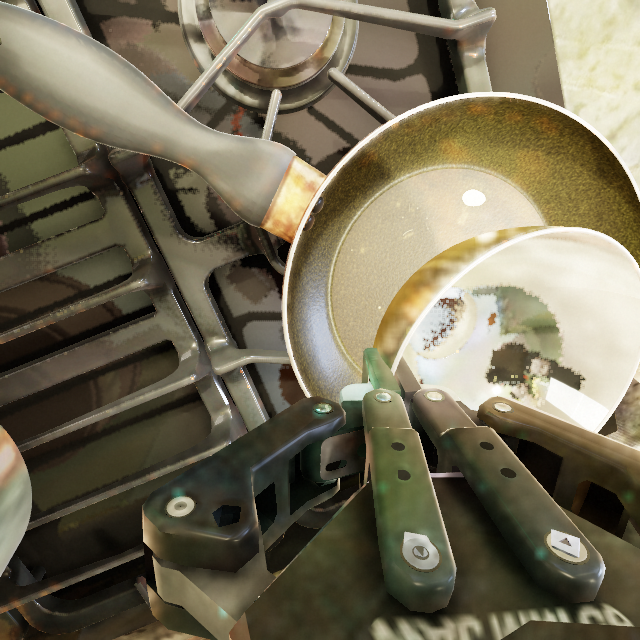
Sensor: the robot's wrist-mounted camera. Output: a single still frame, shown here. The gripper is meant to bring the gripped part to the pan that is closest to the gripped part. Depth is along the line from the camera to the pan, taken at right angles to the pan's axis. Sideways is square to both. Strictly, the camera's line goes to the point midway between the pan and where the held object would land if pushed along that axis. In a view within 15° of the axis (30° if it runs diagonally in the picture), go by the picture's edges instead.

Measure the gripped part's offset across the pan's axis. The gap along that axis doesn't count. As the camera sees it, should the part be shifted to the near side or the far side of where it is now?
the far side
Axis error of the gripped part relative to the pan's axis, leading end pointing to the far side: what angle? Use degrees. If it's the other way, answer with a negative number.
-12
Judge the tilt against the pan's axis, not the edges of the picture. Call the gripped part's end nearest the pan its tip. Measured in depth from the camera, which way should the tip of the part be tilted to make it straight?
Away from the camera
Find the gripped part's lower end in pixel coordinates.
(442, 324)
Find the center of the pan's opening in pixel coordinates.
(474, 304)
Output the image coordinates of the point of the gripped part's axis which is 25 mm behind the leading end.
(472, 345)
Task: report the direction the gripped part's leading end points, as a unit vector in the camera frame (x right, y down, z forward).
[-0.30, -0.39, 0.87]
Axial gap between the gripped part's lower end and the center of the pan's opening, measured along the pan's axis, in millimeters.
5.0 mm
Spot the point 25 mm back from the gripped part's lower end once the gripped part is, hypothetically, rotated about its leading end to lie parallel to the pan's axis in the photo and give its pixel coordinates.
(465, 340)
